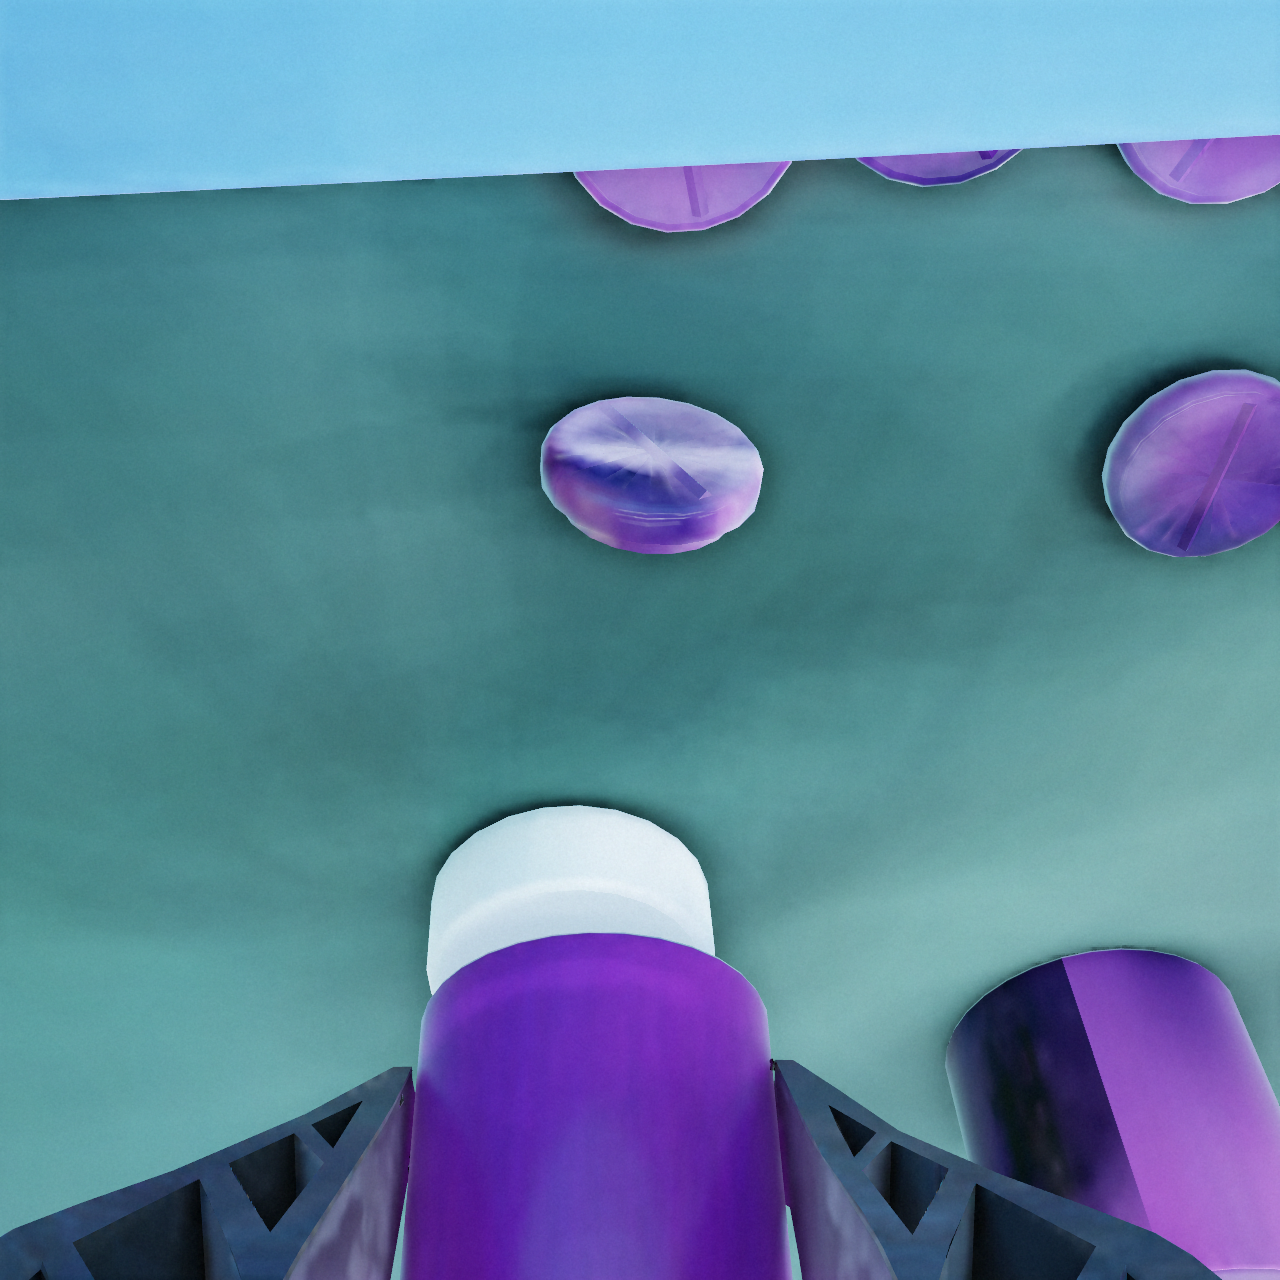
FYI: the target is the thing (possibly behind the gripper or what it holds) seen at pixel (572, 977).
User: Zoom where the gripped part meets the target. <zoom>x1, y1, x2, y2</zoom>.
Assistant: <zoom>260, 690, 850, 1280</zoom>
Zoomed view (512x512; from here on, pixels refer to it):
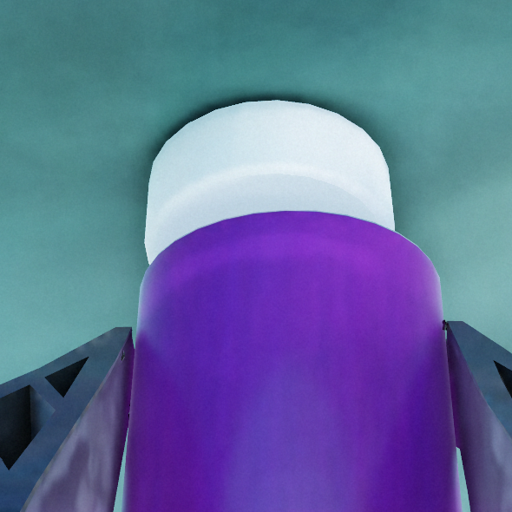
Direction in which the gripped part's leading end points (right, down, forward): [-0.03, -0.71, 0.71]
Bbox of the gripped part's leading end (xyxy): [140, 208, 439, 366]
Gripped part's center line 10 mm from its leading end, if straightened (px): (294, 390)
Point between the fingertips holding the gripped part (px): (293, 412)
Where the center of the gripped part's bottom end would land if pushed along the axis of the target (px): (290, 269)
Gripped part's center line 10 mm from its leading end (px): (291, 396)
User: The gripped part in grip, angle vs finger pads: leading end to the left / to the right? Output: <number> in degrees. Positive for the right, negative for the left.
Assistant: -1
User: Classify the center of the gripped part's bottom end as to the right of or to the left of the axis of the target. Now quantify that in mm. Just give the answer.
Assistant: 1.7 mm right
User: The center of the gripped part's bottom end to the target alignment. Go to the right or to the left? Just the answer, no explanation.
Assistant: Left
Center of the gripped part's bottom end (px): (291, 293)
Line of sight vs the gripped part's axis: 59 degrees
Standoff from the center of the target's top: 2.7 mm
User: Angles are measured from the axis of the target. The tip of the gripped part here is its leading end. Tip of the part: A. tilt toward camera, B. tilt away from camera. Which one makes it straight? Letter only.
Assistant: B
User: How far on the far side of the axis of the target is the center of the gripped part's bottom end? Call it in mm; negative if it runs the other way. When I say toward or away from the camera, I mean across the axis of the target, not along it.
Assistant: +3.0
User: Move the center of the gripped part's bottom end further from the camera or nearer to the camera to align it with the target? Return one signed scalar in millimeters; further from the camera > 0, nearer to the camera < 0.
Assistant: -3.0
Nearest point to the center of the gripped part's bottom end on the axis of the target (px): (271, 274)
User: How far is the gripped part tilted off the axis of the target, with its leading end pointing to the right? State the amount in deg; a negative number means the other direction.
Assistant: +1
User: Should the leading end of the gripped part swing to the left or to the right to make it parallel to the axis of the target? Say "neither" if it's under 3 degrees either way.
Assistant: neither
